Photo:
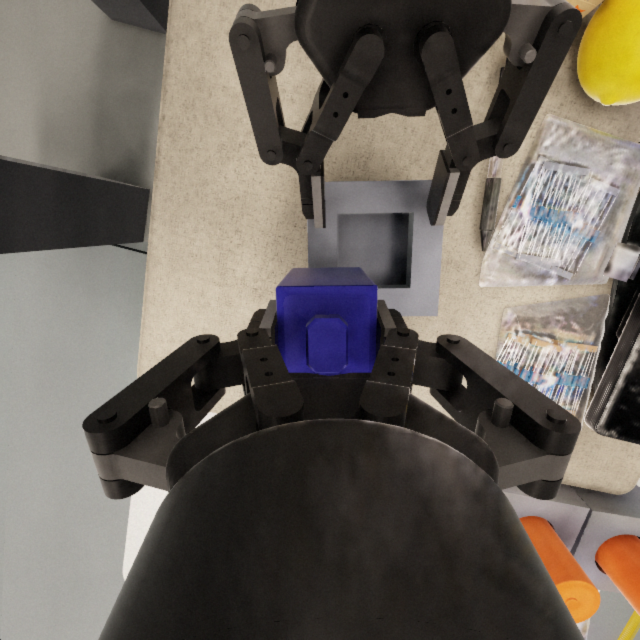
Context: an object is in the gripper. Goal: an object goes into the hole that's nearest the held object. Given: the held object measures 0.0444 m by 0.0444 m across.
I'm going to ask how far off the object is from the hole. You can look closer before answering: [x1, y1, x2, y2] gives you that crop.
[200, 140, 470, 410]
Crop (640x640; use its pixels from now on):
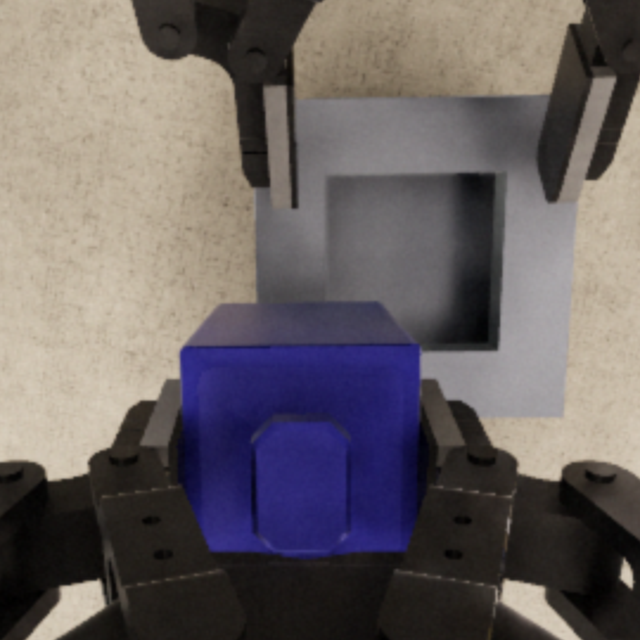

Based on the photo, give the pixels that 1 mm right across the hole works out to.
3.6

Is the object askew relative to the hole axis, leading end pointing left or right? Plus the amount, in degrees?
1° left

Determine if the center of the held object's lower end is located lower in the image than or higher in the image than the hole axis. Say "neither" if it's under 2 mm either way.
Lower

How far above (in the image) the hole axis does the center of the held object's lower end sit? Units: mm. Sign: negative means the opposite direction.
-31

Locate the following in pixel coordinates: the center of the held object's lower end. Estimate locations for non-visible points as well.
[299, 383]

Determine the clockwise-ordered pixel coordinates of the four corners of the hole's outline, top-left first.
[324, 173], [507, 170], [499, 351], [325, 353]

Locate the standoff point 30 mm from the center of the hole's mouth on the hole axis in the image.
[427, 272]

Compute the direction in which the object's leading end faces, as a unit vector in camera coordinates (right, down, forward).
[0.01, -0.24, 0.97]

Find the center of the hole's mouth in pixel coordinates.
[414, 264]

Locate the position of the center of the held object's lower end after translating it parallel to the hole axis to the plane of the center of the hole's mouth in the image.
[300, 374]

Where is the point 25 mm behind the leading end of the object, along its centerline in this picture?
[300, 402]

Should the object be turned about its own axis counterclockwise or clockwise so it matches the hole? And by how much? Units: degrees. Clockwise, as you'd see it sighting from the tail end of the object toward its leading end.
0°
